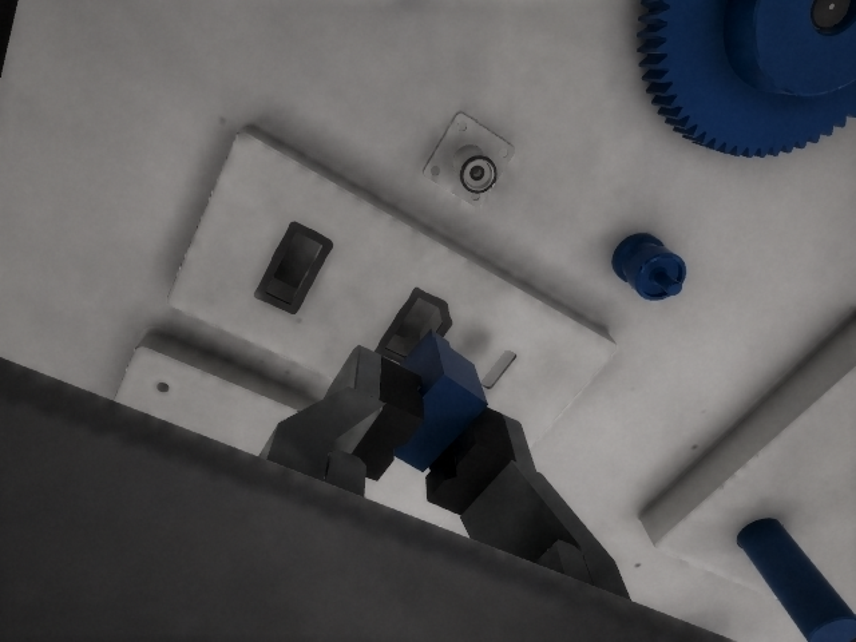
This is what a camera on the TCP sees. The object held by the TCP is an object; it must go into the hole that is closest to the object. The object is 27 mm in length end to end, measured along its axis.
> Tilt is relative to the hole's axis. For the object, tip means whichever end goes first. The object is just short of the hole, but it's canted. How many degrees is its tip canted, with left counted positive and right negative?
+2°

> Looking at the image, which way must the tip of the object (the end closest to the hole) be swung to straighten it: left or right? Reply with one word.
right

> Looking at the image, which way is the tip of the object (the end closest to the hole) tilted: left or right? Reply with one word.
left

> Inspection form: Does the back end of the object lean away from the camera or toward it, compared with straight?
The back end leans 3° toward the camera.

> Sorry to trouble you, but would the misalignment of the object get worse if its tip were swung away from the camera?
Yes

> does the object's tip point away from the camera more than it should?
yes
